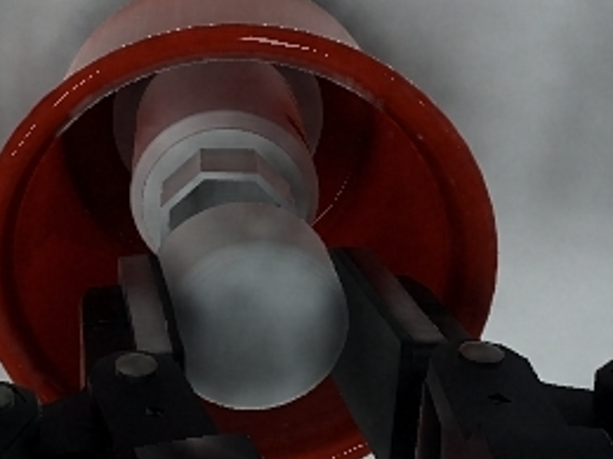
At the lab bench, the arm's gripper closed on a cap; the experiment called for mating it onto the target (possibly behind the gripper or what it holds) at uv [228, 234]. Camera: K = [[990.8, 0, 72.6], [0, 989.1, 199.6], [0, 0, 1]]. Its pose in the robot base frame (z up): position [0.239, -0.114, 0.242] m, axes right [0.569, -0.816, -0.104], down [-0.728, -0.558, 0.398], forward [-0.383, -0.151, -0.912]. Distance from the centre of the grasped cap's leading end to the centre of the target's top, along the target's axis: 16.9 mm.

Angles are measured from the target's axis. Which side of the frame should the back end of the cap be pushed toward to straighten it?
Left

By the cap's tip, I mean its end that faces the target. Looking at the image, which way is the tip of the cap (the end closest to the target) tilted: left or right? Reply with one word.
left

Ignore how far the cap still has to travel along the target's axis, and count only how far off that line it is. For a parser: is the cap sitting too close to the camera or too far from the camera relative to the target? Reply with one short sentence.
It is too far from the camera.

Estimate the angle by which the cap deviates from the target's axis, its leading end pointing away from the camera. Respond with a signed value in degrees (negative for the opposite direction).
2

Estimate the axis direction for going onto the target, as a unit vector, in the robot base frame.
[0.00, 0.00, -1.00]

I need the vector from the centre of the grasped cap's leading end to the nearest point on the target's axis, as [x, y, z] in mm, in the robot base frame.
[1.1, 2.4, 0.0]

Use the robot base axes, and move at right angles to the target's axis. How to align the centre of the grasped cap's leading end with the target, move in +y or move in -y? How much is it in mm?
+y, 2 mm

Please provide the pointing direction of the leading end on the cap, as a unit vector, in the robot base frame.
[-0.12, 0.08, -0.99]

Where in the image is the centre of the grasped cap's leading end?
[239, 289]

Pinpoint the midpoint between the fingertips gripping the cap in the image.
[237, 304]

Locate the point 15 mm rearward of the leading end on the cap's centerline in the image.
[257, 331]

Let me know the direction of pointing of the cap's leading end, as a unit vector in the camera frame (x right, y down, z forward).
[-0.03, -0.35, 0.94]

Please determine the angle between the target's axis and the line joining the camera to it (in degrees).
26°

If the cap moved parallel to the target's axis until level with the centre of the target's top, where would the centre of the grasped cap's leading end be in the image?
[234, 246]

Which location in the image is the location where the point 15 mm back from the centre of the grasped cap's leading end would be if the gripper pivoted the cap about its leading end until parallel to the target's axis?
[244, 335]
